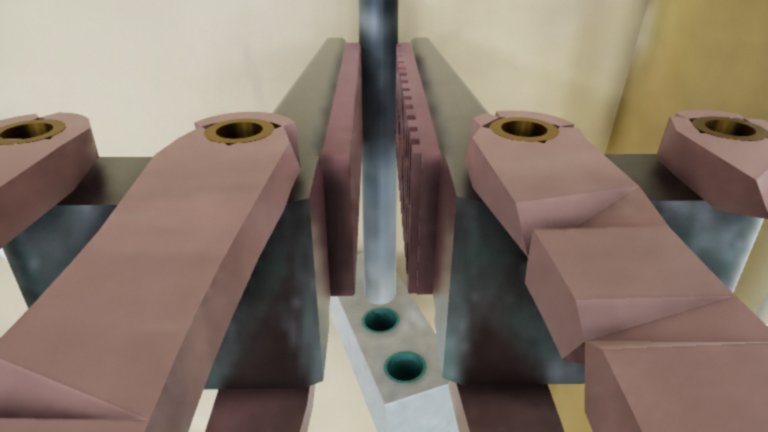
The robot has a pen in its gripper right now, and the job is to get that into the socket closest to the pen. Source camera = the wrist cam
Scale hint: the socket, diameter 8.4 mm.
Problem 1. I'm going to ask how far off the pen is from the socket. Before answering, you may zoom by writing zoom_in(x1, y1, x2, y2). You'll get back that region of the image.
zoom_in(250, 160, 490, 400)
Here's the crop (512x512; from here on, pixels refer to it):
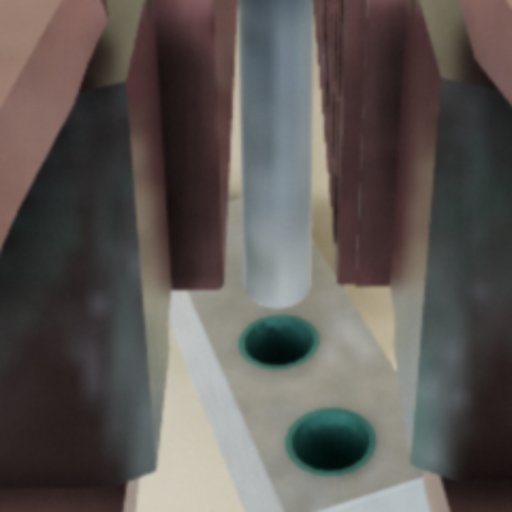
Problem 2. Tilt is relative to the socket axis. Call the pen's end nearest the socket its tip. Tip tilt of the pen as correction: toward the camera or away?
As correction, the tip should be tilted 4° away from the camera.
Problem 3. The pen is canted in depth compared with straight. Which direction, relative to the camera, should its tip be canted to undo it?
Away from the camera
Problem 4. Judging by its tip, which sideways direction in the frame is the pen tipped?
Left
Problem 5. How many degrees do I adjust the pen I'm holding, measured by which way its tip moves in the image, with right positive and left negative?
4°
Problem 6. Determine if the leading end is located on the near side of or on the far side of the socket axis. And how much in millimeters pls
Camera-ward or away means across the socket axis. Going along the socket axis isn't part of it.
Near side, 3 mm
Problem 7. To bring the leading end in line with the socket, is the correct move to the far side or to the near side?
Far side
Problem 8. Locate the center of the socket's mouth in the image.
(278, 341)
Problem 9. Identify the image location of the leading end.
(277, 292)
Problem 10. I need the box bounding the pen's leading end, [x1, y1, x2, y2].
[243, 274, 311, 312]
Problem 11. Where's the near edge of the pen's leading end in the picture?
(279, 312)
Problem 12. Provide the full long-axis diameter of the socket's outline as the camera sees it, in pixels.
70 px
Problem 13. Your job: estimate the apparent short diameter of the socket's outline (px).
47 px
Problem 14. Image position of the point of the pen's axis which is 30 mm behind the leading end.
(275, 51)
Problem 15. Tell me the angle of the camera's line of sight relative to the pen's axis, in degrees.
56°
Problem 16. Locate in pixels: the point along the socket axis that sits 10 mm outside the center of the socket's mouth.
(273, 276)
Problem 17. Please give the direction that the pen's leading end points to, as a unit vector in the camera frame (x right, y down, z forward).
[0.00, 0.90, 0.43]
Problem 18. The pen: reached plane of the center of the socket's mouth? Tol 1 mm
No
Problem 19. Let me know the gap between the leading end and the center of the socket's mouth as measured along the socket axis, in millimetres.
10 mm
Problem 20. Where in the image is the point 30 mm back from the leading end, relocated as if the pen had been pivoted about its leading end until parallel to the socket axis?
(257, 62)
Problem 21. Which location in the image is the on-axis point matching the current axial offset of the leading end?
(273, 276)
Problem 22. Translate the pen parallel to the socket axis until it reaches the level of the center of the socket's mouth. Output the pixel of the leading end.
(283, 358)
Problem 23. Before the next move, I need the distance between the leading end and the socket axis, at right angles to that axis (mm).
3 mm
